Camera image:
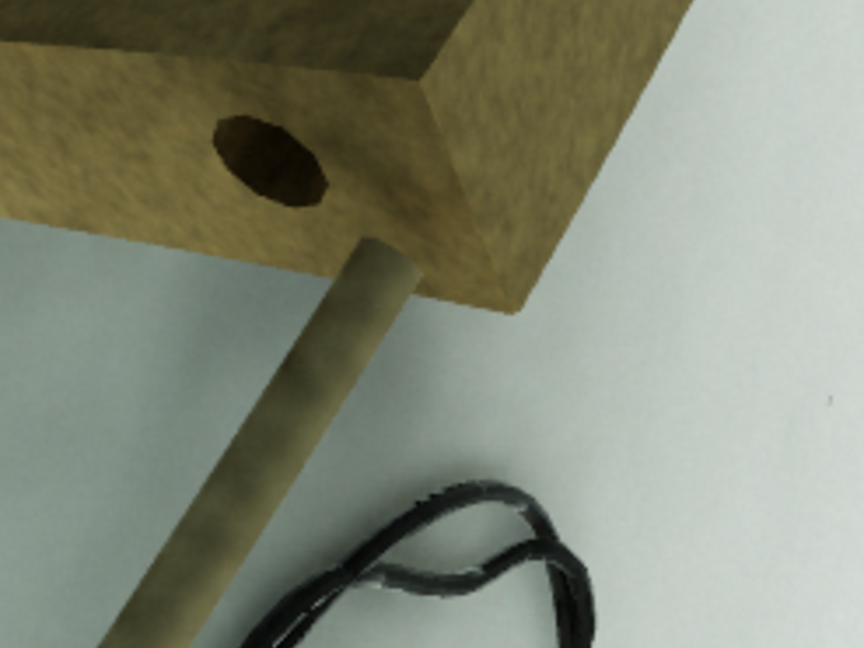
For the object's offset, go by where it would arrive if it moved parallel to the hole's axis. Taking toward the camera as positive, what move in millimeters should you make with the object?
-4.5 mm
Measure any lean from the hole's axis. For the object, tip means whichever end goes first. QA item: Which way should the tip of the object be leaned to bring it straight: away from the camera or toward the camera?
The tip should be leaned 15° away from the camera.
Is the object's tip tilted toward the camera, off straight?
Yes.
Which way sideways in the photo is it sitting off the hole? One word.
right
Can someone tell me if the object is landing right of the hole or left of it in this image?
It's landing right of it.
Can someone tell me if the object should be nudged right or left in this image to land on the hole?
It should be nudged left.
